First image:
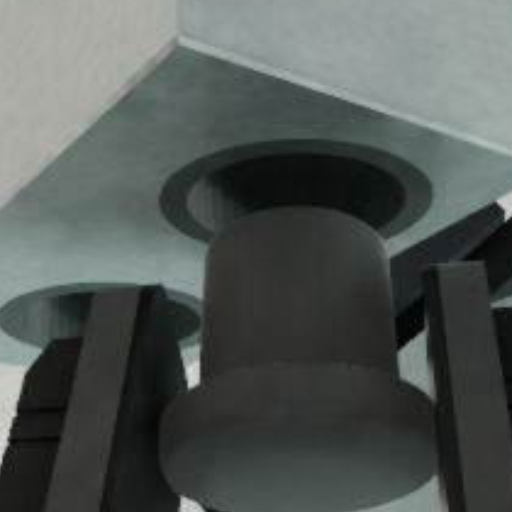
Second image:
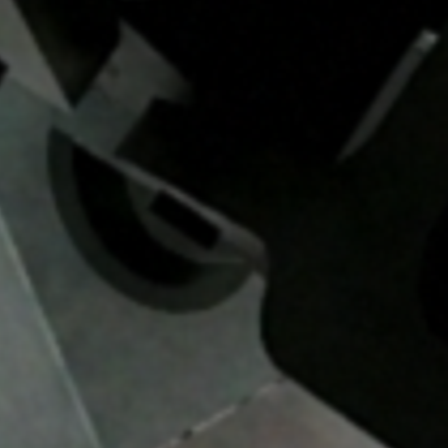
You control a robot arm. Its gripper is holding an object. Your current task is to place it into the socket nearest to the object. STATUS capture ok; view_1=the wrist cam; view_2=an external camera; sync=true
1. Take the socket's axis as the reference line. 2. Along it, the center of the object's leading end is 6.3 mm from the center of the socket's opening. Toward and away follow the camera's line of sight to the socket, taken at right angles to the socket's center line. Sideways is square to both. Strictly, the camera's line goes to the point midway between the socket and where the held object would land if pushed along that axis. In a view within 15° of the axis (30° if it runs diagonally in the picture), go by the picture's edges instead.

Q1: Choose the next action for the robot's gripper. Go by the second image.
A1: Swing the object's tail end 5 deg toward the top of the picture and 7 deg away from the viewer, pivoting on its leading end. Then slide it straight in.
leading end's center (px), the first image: (296, 251)
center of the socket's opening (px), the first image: (297, 203)
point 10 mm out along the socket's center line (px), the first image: (300, 281)
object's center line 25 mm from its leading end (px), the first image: (301, 449)
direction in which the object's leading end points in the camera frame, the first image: [-0.06, -0.87, 0.48]
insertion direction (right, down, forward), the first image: [-0.06, -0.94, 0.34]
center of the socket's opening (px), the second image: (168, 182)
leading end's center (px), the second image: (200, 173)
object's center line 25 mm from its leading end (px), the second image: (334, 149)
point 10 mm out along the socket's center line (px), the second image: (219, 164)
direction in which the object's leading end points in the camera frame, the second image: [-0.70, -0.04, 0.71]
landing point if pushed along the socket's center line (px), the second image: (169, 185)
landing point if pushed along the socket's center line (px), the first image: (295, 202)
